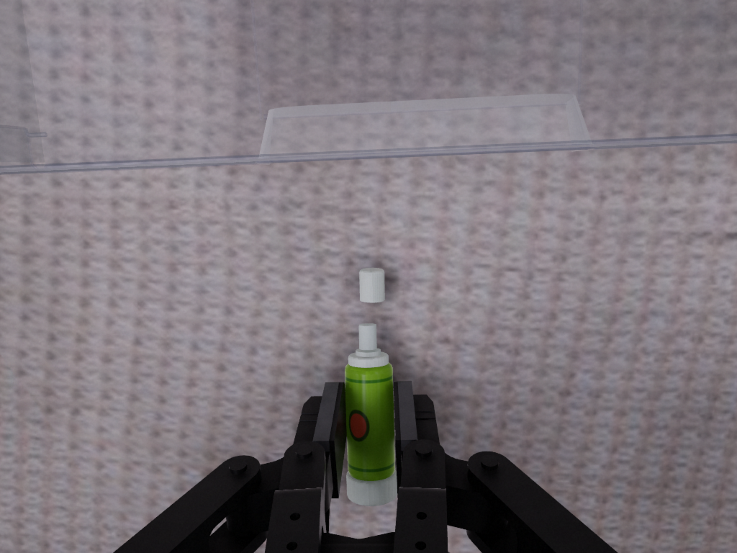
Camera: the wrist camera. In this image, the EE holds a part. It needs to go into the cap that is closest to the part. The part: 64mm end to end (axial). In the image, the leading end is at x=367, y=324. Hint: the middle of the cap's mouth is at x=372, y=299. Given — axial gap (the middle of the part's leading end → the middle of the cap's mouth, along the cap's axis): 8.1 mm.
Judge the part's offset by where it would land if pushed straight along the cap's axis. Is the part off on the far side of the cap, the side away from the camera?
No

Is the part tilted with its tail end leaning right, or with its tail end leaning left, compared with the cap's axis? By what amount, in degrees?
right, 1 degree

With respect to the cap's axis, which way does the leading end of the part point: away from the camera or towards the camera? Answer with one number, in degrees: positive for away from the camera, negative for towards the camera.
7

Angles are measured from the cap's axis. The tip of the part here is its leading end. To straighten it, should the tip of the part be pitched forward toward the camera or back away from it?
The tip should be pitched forward toward the camera.
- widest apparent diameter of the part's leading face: 18 px
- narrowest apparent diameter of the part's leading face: 3 px
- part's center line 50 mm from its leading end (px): x=371, y=458
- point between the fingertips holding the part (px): x=369, y=414
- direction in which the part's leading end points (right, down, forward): [-0.03, -1.00, -0.07]
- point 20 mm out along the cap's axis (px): x=373, y=351
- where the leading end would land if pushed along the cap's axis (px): x=367, y=302
